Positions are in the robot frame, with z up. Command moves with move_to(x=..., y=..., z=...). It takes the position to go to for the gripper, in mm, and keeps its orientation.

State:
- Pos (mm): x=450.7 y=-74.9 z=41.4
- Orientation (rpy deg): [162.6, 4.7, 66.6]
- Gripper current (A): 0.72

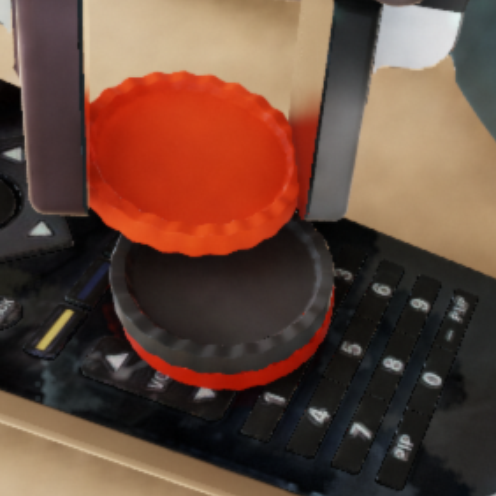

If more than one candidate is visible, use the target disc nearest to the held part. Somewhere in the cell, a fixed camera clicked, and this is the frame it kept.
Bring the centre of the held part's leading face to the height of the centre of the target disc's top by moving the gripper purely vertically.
move_to(x=450.7, y=-74.9, z=36.5)

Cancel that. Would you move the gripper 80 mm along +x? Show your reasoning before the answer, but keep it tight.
Now at x=450.7 y=-74.9 z=41.4
Move by x=80.0 y=0.0 z=0.0
x: 450.7 + 80.0 = 530.7
y: -74.9 + 0.0 = -74.9
z: 41.4 + 0.0 = 41.4
Final answer: move_to(x=530.7, y=-74.9, z=41.4)
